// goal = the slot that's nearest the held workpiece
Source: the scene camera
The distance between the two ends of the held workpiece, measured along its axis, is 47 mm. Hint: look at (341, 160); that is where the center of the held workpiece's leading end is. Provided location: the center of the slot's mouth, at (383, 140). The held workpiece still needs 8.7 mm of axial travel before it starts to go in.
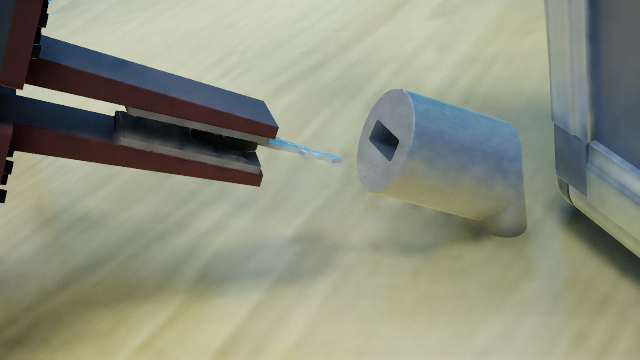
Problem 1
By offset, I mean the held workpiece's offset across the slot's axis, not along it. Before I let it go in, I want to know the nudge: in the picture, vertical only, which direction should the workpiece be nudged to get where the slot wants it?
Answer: Up
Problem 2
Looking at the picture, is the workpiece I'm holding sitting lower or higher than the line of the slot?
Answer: lower
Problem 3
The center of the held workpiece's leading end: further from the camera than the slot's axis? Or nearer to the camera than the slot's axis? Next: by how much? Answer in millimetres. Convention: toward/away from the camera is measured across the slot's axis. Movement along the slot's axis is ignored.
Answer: 5 mm further
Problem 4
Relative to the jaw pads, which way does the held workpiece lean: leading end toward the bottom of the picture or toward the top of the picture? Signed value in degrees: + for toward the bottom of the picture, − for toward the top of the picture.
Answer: 0.0
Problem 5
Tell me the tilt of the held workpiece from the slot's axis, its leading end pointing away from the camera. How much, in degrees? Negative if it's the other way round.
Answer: -15.0
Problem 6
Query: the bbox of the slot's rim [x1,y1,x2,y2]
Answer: [368, 118, 399, 162]
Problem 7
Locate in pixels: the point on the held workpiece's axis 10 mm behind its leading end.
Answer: (307, 151)
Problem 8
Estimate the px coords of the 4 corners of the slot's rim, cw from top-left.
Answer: (377, 118), (399, 140), (390, 162), (368, 139)
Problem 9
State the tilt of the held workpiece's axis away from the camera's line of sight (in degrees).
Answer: 79.3
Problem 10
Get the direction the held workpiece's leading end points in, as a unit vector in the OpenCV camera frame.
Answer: [0.95, 0.25, 0.17]
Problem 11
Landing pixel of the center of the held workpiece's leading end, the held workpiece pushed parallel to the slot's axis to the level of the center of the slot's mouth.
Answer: (367, 168)
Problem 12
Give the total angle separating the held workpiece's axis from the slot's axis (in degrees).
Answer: 15.0
